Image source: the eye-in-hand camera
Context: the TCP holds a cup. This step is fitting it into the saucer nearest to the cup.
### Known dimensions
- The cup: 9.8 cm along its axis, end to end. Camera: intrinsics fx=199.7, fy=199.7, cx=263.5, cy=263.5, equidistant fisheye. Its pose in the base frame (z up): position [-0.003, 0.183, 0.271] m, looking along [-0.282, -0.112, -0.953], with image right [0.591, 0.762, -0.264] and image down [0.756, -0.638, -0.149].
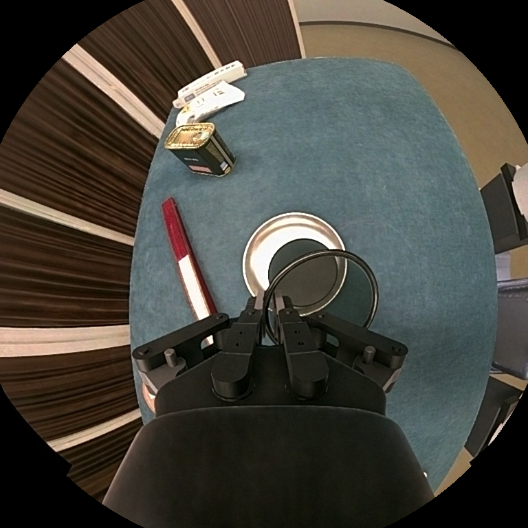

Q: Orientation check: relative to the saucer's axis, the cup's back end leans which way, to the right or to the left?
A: Right
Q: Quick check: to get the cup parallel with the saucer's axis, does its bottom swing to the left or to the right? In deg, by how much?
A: 14° right
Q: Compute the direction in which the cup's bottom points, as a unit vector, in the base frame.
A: [-0.46, 0.05, -0.89]
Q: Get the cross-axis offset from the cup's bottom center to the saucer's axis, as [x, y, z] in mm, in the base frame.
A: [-22.0, -0.2, 0.0]
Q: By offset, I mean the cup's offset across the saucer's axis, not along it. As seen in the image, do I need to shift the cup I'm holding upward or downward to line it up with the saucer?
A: upward
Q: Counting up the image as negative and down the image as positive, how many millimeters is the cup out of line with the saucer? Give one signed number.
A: +17 mm
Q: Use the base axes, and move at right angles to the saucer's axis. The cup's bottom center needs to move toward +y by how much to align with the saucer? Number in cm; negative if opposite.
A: 0.0
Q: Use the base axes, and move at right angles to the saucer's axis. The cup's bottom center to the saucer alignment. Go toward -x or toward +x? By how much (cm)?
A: 2.2 cm -x
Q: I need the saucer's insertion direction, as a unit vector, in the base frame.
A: [0.00, 0.00, -1.00]
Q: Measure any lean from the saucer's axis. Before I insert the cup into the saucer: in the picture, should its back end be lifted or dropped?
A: Lifted
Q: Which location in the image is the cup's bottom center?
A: [303, 273]
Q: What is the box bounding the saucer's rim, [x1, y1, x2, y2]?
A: [245, 214, 344, 314]
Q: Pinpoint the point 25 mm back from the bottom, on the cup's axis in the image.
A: [307, 280]
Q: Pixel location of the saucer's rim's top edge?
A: [292, 214]
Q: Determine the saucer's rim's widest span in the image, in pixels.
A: 101
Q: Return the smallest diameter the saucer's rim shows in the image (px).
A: 99
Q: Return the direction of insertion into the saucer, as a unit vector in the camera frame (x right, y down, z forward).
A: [0.26, 0.15, 0.95]
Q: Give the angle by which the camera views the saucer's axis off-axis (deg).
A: 11
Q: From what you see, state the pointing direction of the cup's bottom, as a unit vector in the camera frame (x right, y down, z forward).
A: [0.00, -0.25, 0.97]
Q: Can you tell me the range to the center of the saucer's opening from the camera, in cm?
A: 26.1 cm
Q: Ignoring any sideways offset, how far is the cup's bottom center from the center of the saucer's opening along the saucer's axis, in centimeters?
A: Unclear from nearly end-on: roughly 0 to 2.6 cm. A look from the side would settle it.
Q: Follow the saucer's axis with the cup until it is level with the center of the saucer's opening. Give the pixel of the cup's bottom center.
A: [304, 275]
